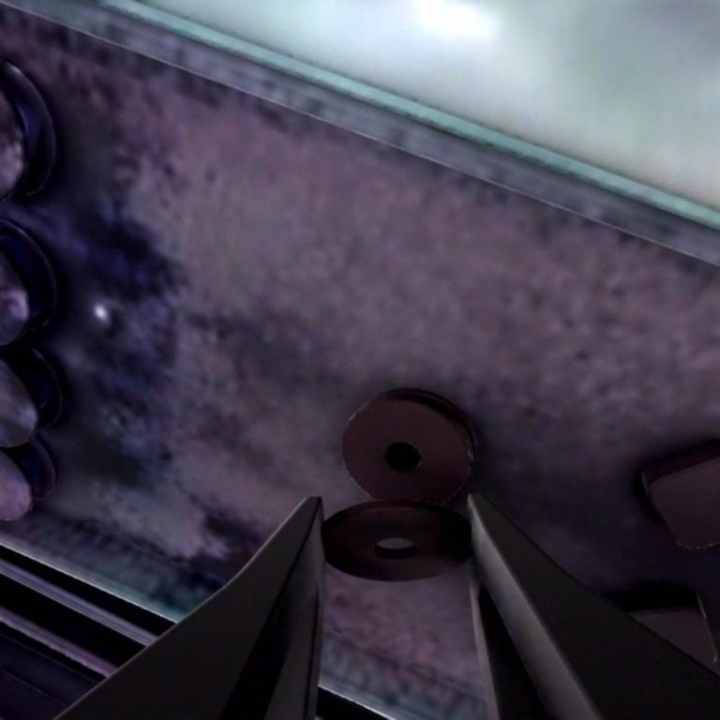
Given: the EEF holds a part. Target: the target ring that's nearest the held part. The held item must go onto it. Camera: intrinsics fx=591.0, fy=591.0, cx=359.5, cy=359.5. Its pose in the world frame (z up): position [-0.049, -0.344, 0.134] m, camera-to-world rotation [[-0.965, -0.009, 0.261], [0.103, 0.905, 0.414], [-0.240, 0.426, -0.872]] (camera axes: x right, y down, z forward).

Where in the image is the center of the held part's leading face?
(395, 538)
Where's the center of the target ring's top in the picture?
(403, 457)
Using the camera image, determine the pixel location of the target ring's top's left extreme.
(340, 438)
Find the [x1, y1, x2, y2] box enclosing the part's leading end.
[317, 497, 474, 571]
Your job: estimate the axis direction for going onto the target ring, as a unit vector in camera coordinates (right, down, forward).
[0.24, -0.43, 0.87]
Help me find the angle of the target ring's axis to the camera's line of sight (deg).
36°
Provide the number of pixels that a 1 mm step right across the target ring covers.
4.5
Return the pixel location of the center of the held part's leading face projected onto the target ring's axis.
(380, 531)
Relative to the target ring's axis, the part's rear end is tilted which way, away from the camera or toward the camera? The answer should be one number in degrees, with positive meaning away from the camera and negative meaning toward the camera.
18
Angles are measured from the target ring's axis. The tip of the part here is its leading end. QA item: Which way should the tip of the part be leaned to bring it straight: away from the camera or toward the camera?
The tip should be leaned 18° away from the camera.
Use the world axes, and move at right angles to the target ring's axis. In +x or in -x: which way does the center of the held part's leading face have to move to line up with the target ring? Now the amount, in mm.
+x, 3 mm
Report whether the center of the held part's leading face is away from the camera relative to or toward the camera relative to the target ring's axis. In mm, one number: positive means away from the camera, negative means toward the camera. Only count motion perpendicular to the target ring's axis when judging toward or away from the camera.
0
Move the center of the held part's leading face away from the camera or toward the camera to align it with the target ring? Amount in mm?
0 mm
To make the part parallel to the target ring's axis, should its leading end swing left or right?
Right
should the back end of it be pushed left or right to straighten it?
left
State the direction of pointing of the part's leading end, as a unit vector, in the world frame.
[0.17, -0.36, -0.91]
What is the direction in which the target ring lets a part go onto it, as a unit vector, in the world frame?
[0.00, 0.00, -1.00]
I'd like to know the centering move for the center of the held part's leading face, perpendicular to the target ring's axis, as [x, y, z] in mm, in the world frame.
[2.8, -1.3, 0.0]
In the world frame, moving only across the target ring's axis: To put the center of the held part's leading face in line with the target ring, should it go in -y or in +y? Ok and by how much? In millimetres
-y, 1 mm
